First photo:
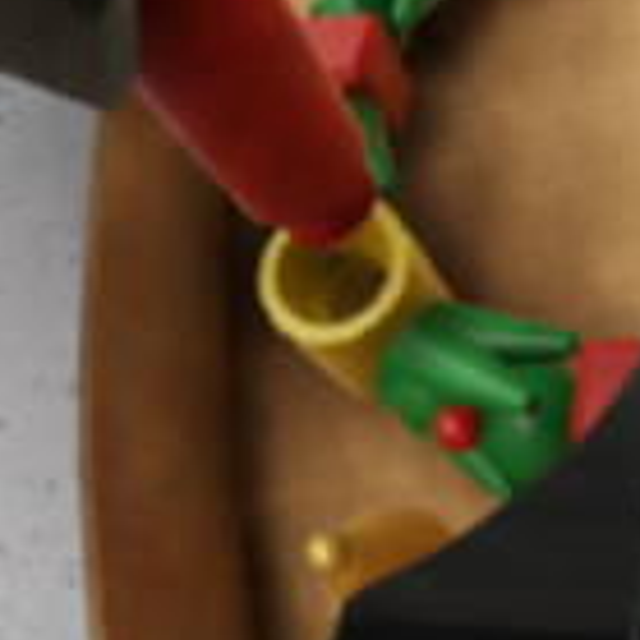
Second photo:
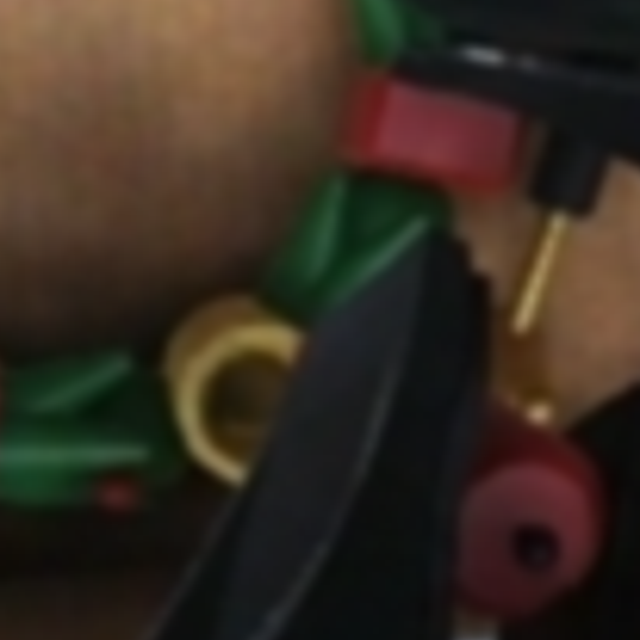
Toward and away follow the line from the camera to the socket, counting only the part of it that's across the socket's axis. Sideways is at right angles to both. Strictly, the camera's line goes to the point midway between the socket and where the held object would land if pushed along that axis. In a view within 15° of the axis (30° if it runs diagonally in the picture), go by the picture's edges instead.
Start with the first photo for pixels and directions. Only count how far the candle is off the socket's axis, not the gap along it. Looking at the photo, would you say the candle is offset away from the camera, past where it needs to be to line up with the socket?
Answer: No
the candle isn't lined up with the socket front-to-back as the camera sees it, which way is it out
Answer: forward, toward the camera
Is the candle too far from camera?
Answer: No
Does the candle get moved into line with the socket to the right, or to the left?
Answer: left
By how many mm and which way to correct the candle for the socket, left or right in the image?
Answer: 4.8 mm left
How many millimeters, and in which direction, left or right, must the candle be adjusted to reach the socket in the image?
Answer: 4.8 mm, left
